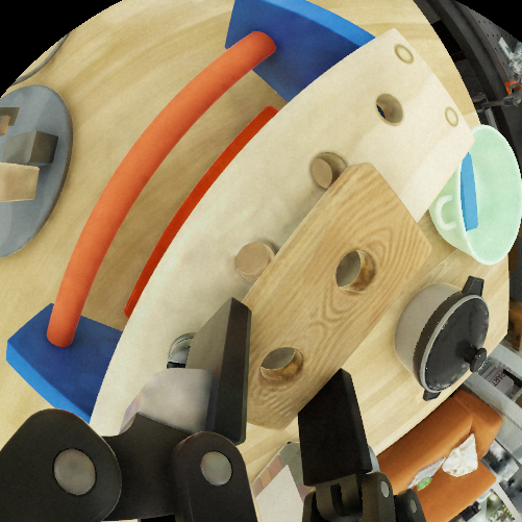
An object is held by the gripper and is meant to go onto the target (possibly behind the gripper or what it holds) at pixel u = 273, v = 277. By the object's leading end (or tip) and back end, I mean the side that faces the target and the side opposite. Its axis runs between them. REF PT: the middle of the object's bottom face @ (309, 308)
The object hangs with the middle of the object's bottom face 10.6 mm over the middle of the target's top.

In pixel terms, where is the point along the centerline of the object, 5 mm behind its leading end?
(315, 314)
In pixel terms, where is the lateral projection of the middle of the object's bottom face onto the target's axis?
(282, 286)
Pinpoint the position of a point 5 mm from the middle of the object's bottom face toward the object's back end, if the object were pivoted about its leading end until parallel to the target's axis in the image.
(315, 313)
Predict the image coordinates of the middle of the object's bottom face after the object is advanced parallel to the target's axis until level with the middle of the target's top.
(298, 297)
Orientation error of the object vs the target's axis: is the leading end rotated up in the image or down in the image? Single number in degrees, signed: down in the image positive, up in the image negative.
-1
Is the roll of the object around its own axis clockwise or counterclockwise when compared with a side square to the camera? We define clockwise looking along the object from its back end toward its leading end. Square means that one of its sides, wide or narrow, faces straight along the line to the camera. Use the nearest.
Counterclockwise
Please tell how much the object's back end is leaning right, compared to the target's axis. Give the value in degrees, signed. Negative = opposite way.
1
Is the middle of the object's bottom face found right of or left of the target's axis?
Right
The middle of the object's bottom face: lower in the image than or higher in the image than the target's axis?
Lower
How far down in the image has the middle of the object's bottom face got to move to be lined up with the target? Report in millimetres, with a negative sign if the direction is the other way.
-8.1
